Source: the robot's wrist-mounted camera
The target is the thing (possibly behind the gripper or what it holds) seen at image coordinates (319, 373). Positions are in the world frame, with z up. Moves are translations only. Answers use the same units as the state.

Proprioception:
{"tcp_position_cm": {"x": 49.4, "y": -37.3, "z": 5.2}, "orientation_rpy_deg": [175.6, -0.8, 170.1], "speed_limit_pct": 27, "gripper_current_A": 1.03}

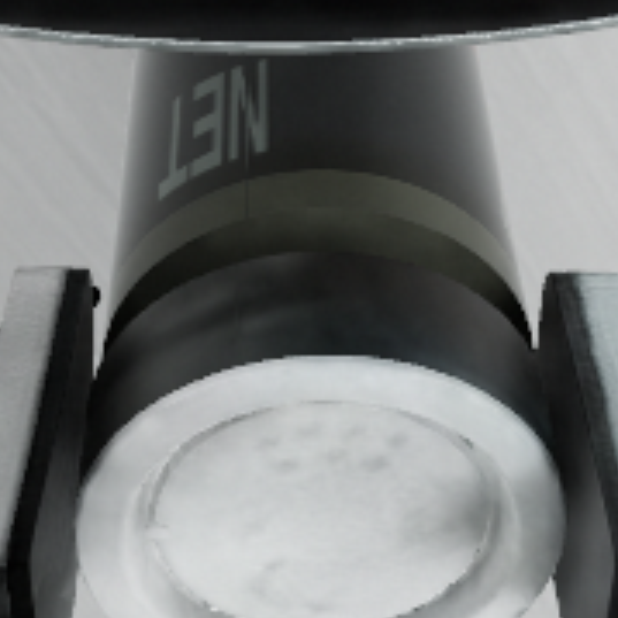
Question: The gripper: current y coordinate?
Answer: -37.3
